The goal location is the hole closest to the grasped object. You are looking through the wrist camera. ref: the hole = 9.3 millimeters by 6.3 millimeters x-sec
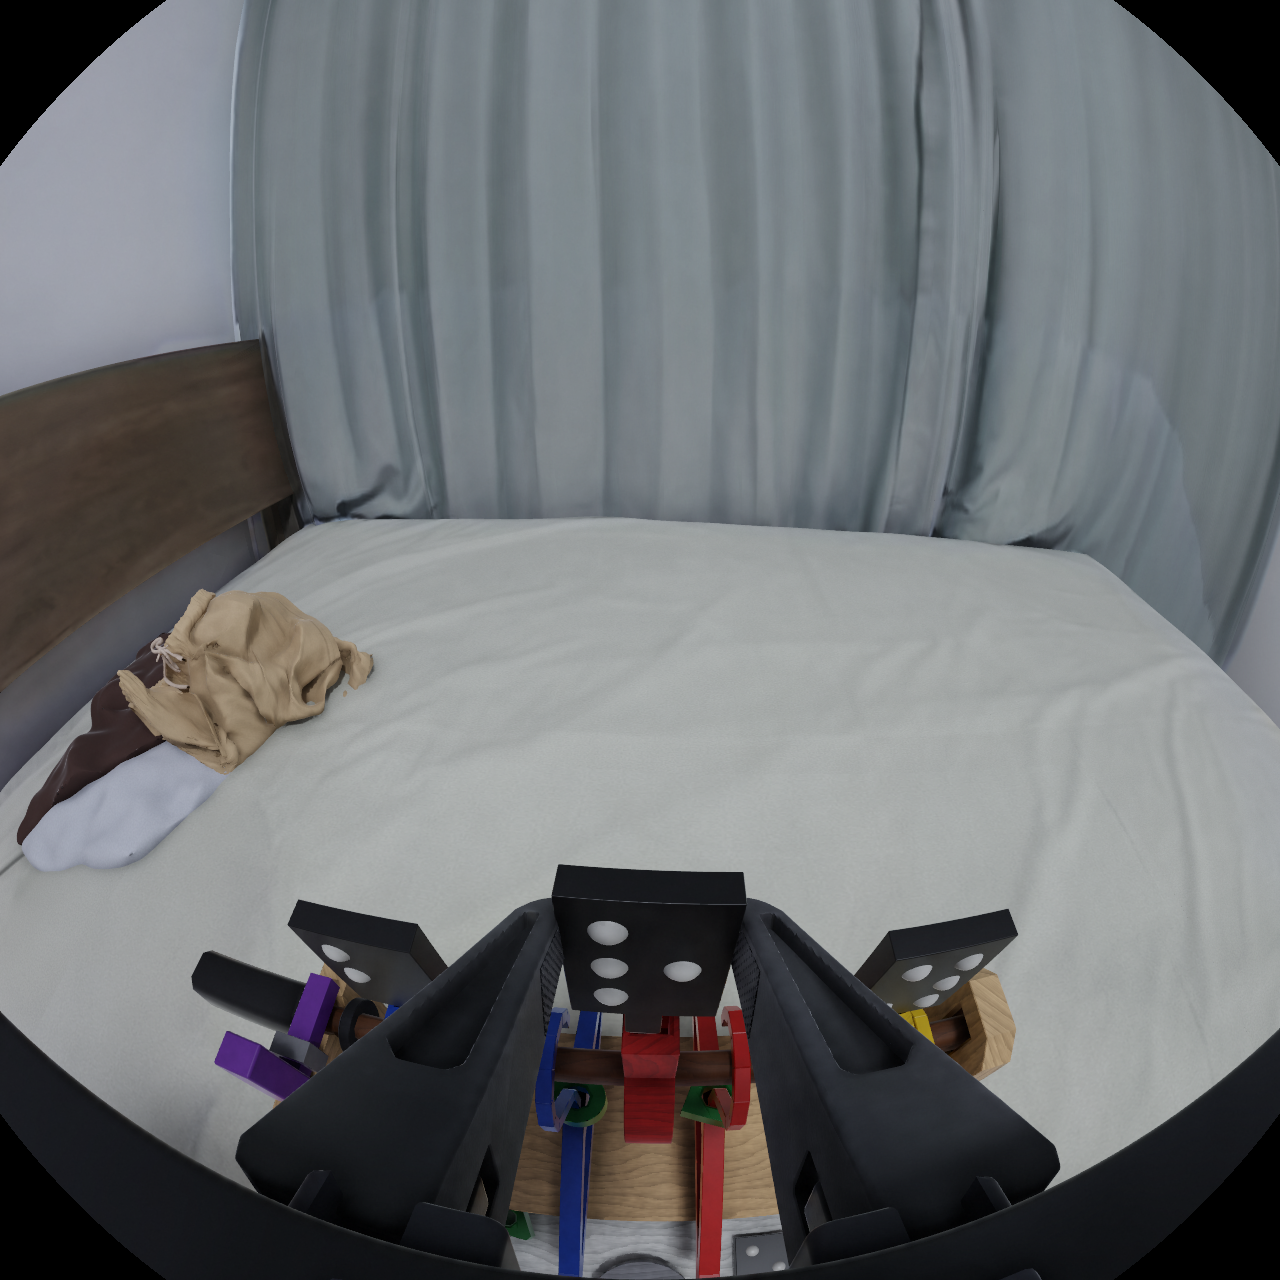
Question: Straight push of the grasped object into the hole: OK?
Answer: Not yet. Tilt the grasped object's top 4° closer to the camera, pivoting on its bottom. Move the grasped object 2 mm right and 4 mm farther from the camera. Then push it straight in.
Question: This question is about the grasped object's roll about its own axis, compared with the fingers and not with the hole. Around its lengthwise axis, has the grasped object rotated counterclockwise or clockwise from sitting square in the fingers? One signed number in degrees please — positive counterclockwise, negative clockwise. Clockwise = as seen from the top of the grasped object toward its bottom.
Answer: -2
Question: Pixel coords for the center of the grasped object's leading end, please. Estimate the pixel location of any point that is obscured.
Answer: [643, 1027]
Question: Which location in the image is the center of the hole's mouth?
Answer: [651, 1022]
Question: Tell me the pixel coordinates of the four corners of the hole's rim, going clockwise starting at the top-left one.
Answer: [631, 1009], [671, 1009], [671, 1034], [630, 1034]
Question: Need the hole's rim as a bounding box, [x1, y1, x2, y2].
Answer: [630, 1009, 671, 1034]
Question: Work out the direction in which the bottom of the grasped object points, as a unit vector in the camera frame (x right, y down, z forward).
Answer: [-0.01, 0.90, 0.44]
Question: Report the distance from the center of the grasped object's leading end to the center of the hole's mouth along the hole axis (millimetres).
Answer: 8
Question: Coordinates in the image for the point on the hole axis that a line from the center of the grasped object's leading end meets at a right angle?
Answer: [651, 1011]
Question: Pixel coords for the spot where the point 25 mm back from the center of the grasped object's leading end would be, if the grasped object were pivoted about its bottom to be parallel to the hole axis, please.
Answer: [642, 988]
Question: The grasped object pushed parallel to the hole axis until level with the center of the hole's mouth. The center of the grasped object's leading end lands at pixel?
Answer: [643, 1037]
